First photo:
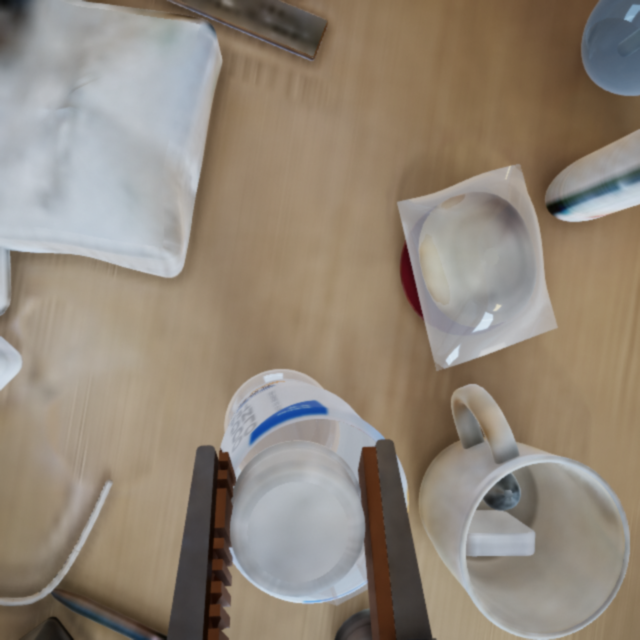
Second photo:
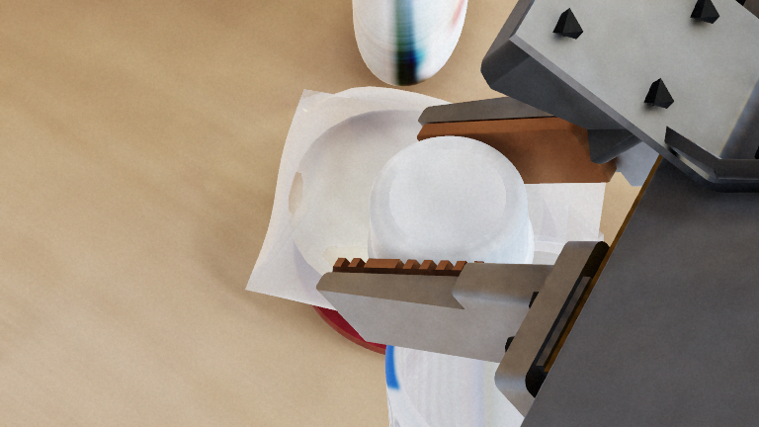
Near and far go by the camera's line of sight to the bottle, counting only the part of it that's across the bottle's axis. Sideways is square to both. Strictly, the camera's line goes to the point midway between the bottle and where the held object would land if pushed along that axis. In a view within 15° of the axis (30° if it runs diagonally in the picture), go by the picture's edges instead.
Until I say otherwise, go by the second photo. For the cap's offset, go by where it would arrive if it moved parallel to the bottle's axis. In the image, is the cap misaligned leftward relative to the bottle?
Yes

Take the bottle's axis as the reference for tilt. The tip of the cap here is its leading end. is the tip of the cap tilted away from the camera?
yes

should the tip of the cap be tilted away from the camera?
no

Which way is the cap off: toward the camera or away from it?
Toward the camera, 2.5 mm.

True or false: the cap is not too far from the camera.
True
